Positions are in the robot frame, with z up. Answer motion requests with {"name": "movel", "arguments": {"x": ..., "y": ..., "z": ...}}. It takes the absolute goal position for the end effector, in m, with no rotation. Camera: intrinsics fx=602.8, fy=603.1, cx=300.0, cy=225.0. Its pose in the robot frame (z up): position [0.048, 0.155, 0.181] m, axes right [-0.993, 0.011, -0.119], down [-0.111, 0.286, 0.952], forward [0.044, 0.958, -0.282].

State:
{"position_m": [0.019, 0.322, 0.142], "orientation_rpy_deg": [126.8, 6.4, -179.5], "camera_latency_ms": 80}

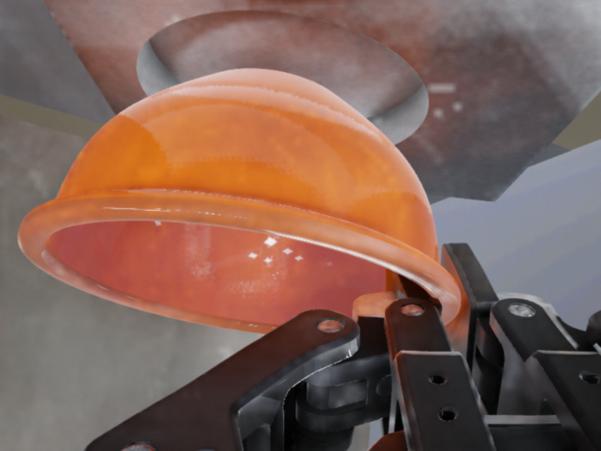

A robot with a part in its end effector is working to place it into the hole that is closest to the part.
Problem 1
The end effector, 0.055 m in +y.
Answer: {"name": "movel", "arguments": {"x": 0.019, "y": 0.377, "z": 0.142}}
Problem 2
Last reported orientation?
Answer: [126.8, 6.4, -179.5]
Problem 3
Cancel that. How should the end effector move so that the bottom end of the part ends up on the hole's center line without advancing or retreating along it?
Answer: {"name": "movel", "arguments": {"x": 0.016, "y": 0.316, "z": 0.142}}
